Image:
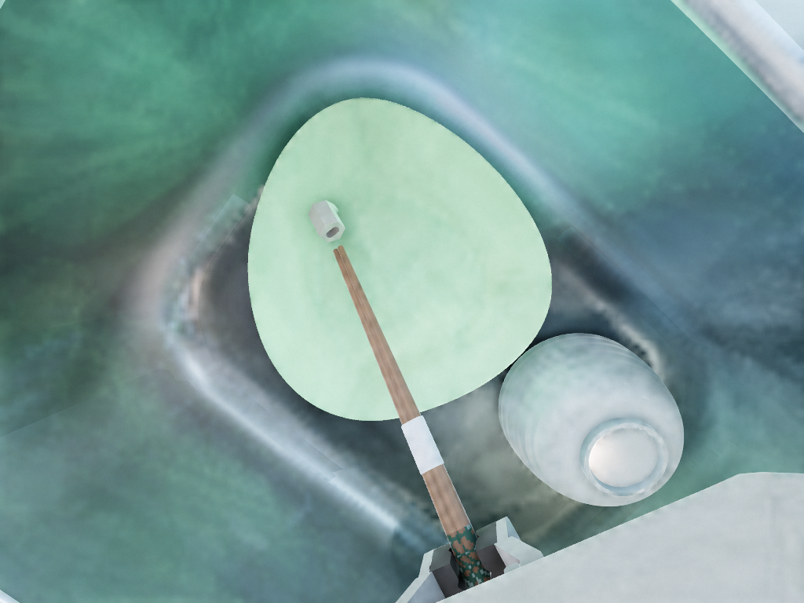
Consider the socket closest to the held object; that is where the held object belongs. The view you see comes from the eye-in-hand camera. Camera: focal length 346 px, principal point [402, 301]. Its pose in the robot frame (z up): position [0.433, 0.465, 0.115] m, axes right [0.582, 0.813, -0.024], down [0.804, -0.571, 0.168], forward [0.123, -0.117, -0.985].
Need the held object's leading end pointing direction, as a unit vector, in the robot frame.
[-0.81, 0.08, -0.59]
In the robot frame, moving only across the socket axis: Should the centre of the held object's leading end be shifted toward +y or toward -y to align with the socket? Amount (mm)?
+y, 1.3 mm
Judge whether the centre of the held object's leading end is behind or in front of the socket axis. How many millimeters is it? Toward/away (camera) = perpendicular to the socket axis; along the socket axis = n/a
In front, 3.6 mm
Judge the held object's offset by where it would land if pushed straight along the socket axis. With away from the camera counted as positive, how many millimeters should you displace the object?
3.6 mm
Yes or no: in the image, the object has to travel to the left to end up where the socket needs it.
No
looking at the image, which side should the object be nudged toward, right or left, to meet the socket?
right
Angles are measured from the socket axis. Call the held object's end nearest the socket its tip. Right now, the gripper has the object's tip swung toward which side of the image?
Right
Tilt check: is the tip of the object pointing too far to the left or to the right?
right
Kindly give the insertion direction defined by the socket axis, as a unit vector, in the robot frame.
[-0.82, 0.00, -0.57]
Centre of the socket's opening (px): [332, 232]
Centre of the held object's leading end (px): [337, 248]
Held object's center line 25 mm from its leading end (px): [350, 277]
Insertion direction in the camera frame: [-0.46, -0.76, 0.46]
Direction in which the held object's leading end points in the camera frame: [-0.39, -0.79, 0.47]
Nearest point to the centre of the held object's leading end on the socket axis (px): [342, 250]
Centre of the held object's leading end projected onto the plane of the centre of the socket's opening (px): [328, 230]
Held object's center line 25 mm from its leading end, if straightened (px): [353, 276]
